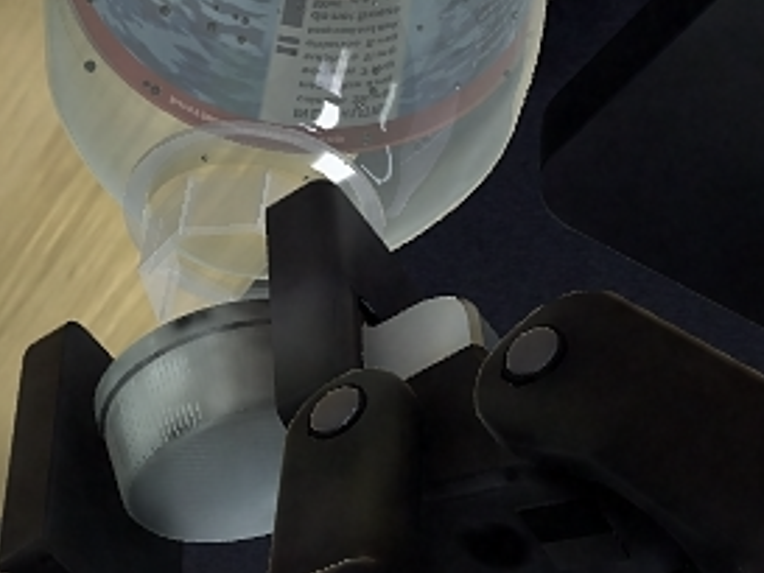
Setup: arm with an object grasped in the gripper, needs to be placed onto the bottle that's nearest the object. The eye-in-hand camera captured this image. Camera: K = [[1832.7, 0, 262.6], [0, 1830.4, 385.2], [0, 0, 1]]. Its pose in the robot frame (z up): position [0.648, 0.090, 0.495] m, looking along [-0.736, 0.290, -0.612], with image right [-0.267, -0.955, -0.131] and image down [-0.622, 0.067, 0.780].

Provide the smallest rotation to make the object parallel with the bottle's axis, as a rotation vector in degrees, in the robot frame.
[-19, 11, 0]

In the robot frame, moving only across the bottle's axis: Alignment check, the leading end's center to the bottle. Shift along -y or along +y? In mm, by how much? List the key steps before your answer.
Move right ≈ -0.5 mm, along [-0.39, -0.92, 0.00]
Move to the far side ≈ 5.2 mm, along [-0.92, 0.39, 0.00]
y: -0.5 × -0.92 + 5.2 × 0.39 = 2.5 mm
Final answer: +y, 2.5 mm

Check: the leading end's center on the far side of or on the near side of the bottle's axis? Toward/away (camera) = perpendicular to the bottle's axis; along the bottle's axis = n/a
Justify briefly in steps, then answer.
Leading end at (228,380), bottle at (239,292)
Gap along the axis ≈ 16.6 mm
Pushed straight on, it lands at (249,263)
Its miss has a component of 30.5 px to the near side
Scale that way ≈ 5.88 px/mm
Offset = 30.5 / 5.88 = 5.2 mm
Final answer: near side

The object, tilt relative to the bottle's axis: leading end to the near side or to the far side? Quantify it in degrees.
near side, 3°

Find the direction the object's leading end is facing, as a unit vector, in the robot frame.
[0.19, 0.33, -0.93]
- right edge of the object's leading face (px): (358,361)
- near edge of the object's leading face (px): (245,298)
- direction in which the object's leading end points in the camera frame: [-0.24, -0.82, 0.52]
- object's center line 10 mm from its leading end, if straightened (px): (214,456)
